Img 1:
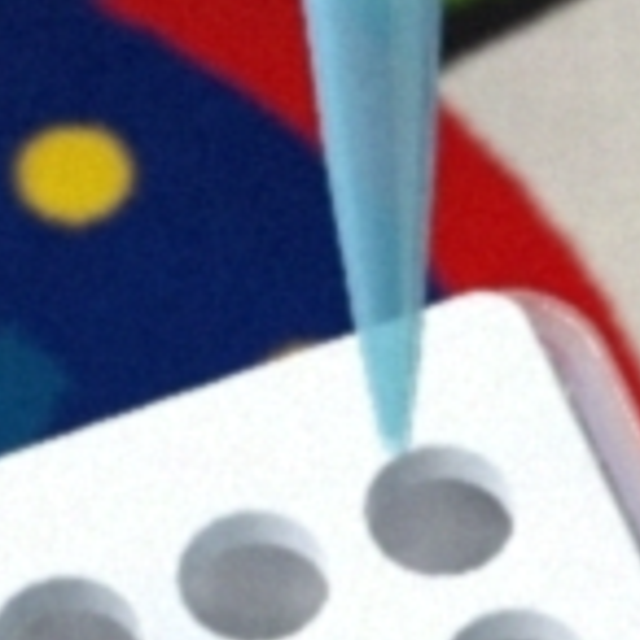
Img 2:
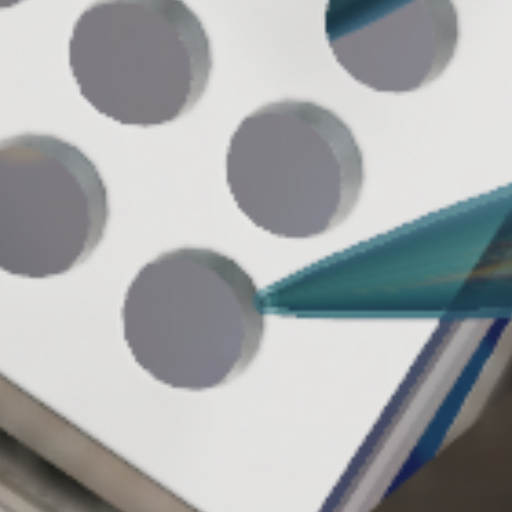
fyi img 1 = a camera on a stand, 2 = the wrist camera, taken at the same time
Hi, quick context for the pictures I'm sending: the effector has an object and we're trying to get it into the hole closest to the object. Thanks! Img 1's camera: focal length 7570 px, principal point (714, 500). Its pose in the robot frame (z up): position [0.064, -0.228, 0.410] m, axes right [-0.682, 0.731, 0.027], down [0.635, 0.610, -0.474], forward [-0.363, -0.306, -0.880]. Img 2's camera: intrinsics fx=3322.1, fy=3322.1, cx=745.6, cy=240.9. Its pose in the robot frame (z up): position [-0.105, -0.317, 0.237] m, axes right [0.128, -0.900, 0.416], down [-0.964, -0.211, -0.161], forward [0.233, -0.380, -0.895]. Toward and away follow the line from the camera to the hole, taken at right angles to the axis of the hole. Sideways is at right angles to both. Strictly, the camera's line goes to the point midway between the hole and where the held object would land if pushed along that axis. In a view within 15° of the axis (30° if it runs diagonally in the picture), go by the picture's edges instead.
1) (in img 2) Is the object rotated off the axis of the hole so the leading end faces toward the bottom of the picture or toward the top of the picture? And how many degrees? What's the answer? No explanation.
up, 6°
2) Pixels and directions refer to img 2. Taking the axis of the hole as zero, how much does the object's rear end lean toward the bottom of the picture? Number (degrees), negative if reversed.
6
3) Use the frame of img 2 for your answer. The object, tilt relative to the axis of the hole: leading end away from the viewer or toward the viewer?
toward
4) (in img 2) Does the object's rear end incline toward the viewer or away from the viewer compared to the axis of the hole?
away
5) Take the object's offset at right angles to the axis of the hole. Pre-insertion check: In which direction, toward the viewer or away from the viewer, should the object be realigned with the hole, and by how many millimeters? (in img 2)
Toward the viewer, 2.5 mm
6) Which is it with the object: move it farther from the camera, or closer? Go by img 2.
Move it closer to the camera, 2.5 mm.
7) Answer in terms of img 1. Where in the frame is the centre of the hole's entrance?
(442, 509)
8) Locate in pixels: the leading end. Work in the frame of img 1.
(395, 444)
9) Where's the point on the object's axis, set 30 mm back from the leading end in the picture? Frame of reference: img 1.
(378, 98)
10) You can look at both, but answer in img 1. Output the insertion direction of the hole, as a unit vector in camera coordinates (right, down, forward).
[-0.03, 0.47, 0.88]
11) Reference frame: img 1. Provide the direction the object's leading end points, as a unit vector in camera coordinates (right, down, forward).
[-0.01, 0.56, 0.83]
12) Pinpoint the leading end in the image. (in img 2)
(266, 301)
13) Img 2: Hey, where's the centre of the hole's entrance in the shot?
(193, 318)
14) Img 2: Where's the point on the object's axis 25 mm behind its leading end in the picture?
(452, 264)
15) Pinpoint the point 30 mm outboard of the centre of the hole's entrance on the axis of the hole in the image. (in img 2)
(364, 228)
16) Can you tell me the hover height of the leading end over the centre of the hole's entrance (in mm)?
4.9 mm
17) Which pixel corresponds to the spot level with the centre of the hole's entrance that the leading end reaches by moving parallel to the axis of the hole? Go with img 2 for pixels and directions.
(241, 314)
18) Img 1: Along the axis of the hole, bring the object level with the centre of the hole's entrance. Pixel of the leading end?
(396, 488)
